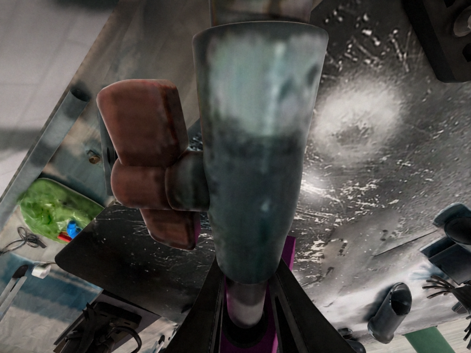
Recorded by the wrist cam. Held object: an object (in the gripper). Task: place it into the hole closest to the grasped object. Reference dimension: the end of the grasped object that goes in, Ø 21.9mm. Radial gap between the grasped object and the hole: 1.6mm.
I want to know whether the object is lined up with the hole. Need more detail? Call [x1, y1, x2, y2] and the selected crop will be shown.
[140, 153, 340, 353]
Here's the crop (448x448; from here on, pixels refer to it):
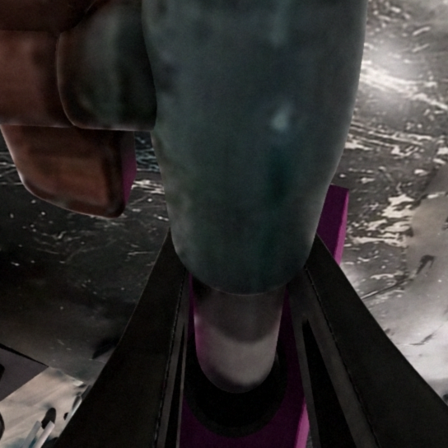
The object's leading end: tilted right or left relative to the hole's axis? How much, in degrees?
Left, 6°
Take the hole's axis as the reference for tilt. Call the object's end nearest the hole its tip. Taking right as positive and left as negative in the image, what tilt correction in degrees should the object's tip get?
6°
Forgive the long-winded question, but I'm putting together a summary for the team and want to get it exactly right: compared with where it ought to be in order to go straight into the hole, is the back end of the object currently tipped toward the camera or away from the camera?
Toward
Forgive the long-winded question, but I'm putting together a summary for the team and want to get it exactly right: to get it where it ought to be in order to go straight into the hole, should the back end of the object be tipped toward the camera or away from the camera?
Away
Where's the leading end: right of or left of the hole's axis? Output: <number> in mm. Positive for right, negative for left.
2
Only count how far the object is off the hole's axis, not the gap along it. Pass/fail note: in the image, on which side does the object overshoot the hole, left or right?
Right
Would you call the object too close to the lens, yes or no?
No
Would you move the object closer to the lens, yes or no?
Yes
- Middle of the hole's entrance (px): x=233, y=365
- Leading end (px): x=235, y=343
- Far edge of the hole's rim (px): x=225, y=316
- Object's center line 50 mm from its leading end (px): x=239, y=229
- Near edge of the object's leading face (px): x=243, y=393
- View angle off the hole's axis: 23°
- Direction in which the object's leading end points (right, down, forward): [0.01, 0.87, 0.50]
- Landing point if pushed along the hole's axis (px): x=236, y=350
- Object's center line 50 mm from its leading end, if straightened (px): x=215, y=222
